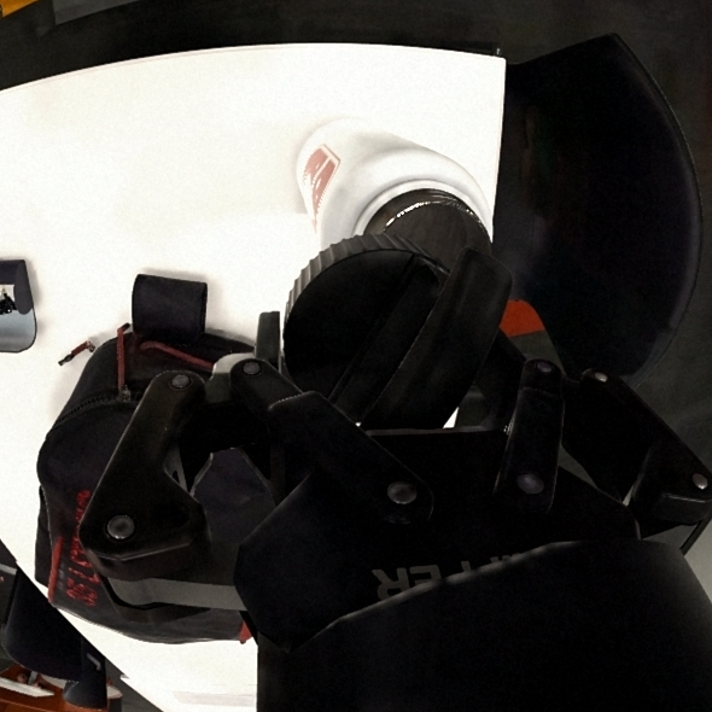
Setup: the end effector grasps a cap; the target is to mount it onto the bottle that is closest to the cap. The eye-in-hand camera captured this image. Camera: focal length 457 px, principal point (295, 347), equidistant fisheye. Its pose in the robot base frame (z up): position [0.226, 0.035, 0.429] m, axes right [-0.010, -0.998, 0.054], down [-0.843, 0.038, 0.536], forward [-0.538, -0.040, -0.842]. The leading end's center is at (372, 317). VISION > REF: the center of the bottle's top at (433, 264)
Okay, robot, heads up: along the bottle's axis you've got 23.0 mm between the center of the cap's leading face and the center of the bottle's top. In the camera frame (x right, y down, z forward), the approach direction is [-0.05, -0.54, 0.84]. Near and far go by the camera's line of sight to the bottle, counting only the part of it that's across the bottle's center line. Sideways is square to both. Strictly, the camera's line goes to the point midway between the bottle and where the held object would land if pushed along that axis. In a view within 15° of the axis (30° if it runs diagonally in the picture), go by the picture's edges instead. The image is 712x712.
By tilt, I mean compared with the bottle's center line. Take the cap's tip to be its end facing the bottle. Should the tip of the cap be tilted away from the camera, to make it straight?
No
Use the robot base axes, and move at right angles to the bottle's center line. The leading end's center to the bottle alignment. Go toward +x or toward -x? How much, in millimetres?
+x, 12.9 mm
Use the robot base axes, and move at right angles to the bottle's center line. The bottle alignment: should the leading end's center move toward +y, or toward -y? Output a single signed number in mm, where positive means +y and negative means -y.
-31.1
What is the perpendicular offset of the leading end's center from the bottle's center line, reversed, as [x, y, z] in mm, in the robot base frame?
[12.9, -31.1, 0.0]
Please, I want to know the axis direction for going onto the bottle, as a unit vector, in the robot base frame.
[0.00, 0.00, -1.00]
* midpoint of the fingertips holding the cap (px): (373, 325)
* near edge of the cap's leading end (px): (324, 247)
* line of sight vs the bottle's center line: 30°
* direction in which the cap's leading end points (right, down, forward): [-0.02, -0.48, 0.88]
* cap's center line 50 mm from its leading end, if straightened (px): (404, 398)
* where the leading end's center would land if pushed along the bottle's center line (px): (361, 292)
